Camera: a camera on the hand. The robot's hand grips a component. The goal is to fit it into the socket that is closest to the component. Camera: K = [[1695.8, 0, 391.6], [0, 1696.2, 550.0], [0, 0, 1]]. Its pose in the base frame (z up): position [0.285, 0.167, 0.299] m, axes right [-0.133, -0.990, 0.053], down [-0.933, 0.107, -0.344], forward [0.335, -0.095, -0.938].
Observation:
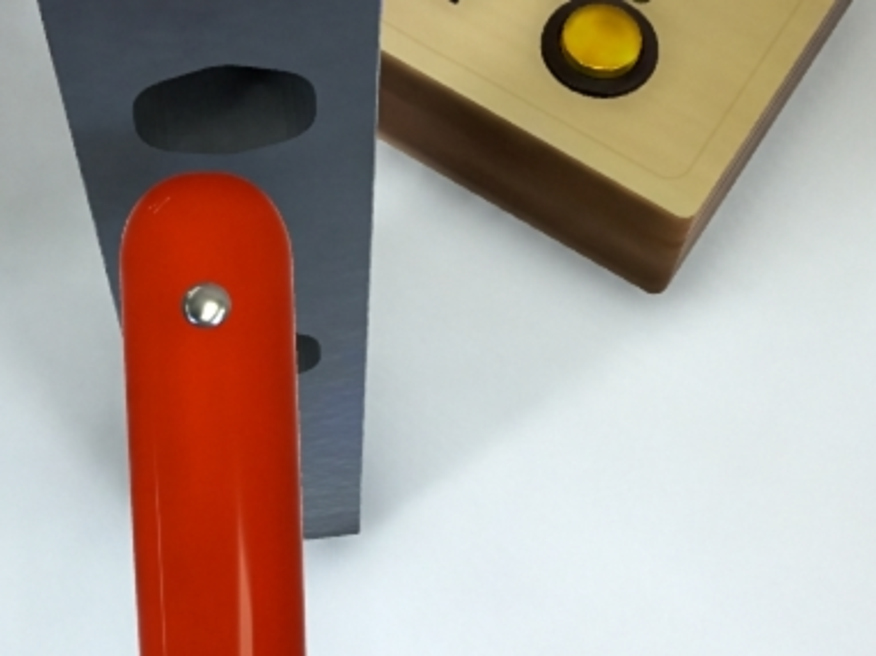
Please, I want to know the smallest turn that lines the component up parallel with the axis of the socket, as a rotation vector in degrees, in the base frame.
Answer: [0, 4, 3]

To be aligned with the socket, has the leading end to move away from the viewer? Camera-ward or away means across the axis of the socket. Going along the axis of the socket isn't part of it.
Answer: yes

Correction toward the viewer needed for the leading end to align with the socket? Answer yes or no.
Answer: no

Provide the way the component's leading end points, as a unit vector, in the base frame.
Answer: [1.00, -0.06, 0.06]

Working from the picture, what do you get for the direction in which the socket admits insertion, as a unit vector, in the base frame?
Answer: [1.00, 0.00, 0.00]
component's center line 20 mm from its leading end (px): (210, 354)

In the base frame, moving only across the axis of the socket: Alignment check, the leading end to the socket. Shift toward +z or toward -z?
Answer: -z
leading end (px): (203, 177)
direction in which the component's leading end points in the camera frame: [-0.07, -0.96, 0.28]
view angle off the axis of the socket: 55°
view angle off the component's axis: 61°

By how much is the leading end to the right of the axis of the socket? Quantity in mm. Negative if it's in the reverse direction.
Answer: -3.2

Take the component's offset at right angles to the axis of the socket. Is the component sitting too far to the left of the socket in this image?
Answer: Yes

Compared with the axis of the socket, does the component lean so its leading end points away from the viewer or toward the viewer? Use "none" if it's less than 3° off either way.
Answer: toward

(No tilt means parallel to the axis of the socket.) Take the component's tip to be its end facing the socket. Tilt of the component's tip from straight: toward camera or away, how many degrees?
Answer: Toward, 4°
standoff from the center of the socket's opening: 12.0 mm

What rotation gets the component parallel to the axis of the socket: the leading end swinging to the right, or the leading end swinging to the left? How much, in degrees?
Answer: left, 4°
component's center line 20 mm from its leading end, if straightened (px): (222, 348)
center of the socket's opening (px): (225, 111)
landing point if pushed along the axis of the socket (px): (192, 81)
